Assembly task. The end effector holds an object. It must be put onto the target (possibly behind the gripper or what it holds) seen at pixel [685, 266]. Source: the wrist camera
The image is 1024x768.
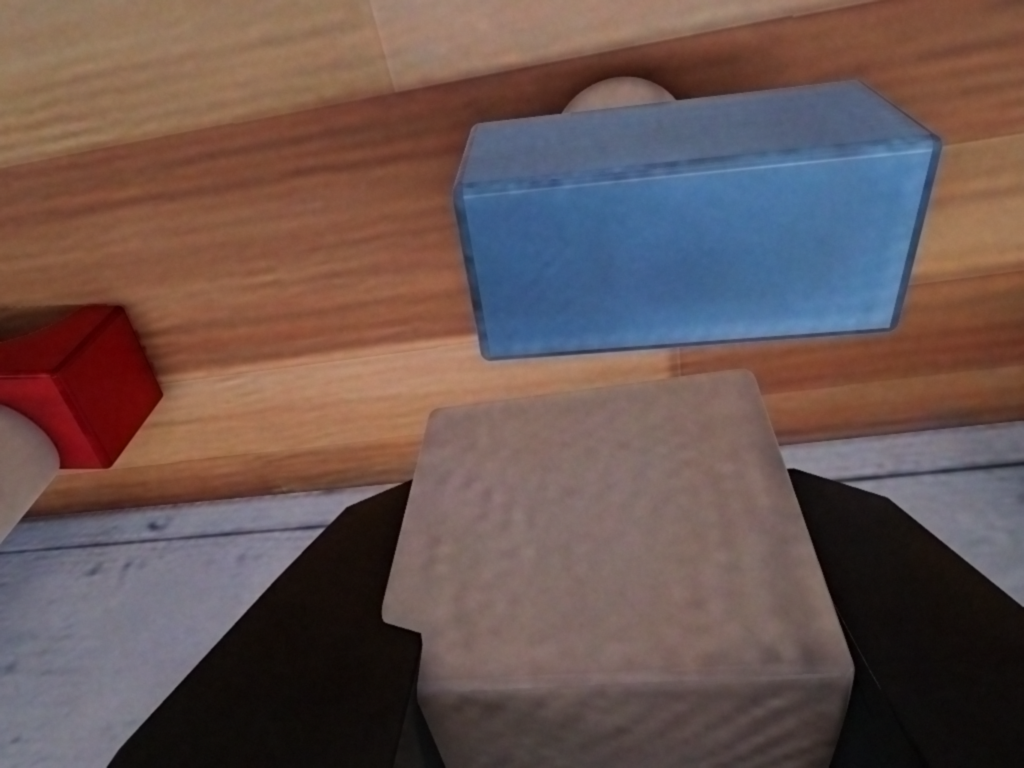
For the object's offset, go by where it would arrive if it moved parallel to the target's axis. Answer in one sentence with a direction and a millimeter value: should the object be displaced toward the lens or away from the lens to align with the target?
It should be displaced 6 mm toward the lens.
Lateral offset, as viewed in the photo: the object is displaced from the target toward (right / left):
Left
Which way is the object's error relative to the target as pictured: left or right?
Left
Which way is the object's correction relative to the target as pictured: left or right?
Right
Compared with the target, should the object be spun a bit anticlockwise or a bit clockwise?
clockwise
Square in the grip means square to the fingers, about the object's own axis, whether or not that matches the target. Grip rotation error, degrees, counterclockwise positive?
+6°
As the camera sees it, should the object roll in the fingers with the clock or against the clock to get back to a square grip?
with the clock
